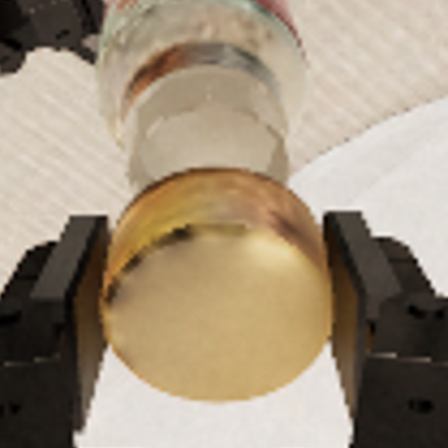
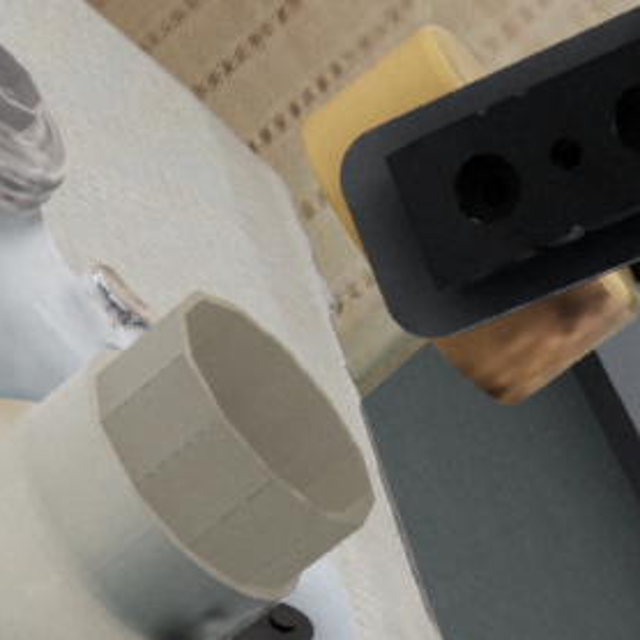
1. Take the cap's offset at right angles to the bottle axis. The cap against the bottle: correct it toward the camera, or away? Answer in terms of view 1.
toward the camera
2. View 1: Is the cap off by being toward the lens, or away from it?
Away from the lens, 3.3 mm.
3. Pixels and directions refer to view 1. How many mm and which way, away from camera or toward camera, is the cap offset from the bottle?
3.3 mm away from the camera.
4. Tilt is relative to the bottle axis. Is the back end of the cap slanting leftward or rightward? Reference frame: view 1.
It slants leftward.
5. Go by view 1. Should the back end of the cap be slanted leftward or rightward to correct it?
It should be slanted rightward.
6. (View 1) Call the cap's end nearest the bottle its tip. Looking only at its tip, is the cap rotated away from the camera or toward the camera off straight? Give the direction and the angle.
Away from the camera, 2°
